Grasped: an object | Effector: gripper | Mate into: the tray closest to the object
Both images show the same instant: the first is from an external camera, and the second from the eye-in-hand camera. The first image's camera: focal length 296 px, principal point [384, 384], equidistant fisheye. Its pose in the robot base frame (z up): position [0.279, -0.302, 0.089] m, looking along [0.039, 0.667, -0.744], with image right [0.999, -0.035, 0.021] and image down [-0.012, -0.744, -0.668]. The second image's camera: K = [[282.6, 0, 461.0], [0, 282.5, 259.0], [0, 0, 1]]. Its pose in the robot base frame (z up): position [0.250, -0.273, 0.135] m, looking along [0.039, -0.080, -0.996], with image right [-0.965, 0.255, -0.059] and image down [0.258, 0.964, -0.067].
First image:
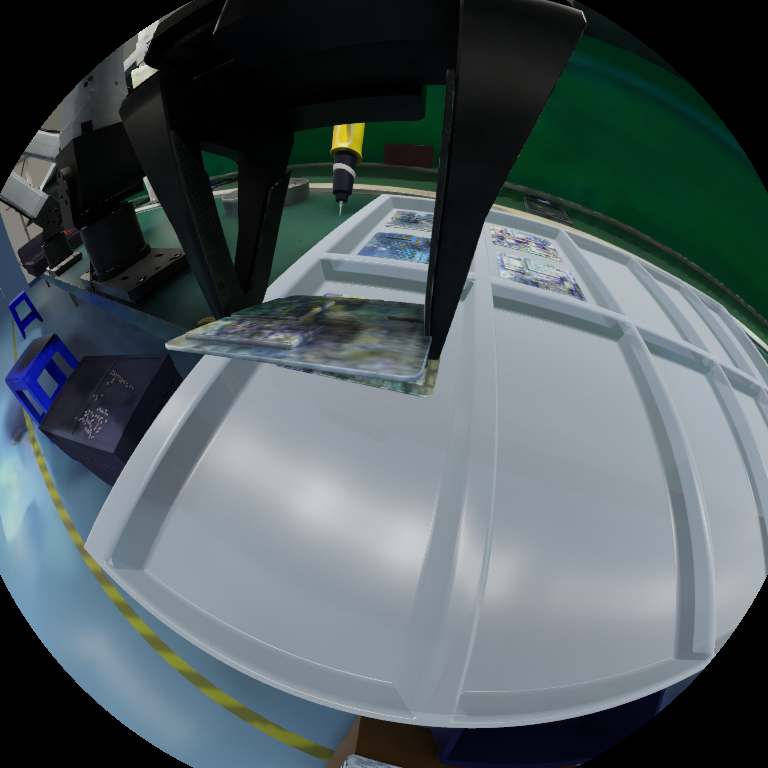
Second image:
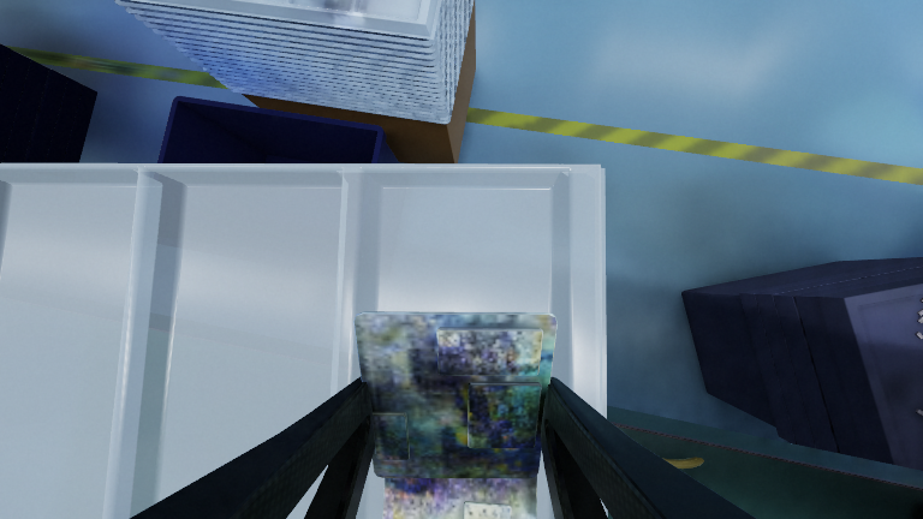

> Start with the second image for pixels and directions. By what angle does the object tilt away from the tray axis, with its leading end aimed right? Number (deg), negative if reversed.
-7
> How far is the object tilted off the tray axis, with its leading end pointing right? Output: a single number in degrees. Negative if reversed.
-7
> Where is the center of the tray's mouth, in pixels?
[458, 377]
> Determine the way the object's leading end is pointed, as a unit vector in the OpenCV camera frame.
[0.00, -0.32, 0.95]
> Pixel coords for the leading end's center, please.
[456, 403]
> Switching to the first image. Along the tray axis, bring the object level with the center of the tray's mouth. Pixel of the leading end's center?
[333, 374]
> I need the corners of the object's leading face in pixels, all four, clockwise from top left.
[160, 349], [293, 297], [439, 309], [420, 385]
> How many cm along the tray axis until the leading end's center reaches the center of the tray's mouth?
2.1 cm
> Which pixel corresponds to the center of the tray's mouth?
[335, 375]
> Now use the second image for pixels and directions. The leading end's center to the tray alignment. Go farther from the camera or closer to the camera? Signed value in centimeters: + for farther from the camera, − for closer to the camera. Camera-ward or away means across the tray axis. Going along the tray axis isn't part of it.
0.0
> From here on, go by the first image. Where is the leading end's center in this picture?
[326, 320]
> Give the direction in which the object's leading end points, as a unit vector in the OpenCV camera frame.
[-0.05, 0.90, 0.43]
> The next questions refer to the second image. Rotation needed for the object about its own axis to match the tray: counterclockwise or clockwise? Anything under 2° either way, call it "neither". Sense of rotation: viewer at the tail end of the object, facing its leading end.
neither
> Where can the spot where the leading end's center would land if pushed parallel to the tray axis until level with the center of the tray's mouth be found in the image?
[460, 379]
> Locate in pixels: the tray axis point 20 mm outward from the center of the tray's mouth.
[453, 399]
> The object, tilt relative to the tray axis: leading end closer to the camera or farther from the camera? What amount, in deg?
Closer, 22°
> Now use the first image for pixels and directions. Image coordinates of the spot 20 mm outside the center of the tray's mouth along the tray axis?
[329, 325]
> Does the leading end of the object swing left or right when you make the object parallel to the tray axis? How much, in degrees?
Right, 7°
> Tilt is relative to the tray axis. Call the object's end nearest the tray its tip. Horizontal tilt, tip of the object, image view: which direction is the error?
Left
